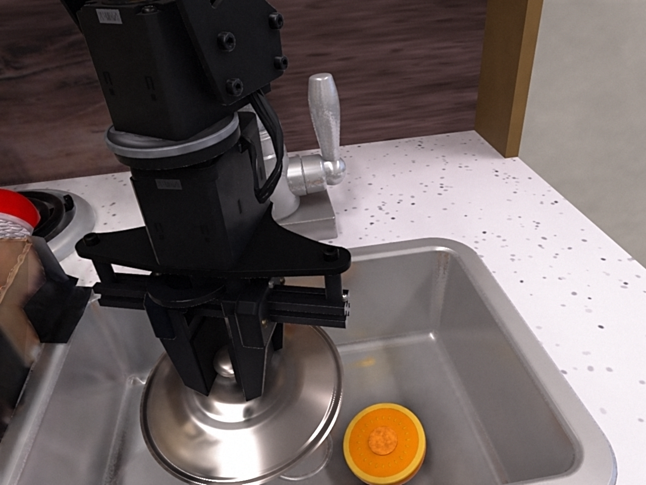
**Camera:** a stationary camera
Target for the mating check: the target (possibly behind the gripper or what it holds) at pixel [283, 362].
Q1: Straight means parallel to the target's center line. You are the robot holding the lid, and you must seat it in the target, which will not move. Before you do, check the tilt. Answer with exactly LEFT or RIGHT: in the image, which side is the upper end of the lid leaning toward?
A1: LEFT

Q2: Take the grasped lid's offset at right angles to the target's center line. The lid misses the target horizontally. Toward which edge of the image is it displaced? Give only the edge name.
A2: left

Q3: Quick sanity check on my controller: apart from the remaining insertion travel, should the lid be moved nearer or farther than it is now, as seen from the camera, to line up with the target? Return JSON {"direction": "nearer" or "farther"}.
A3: {"direction": "farther"}

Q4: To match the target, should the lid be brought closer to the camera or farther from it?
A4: Farther

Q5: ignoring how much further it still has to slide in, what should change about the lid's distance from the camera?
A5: make it farther

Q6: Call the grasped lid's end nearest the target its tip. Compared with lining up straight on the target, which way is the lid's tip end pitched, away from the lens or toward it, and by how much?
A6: Away from the lens, 8°
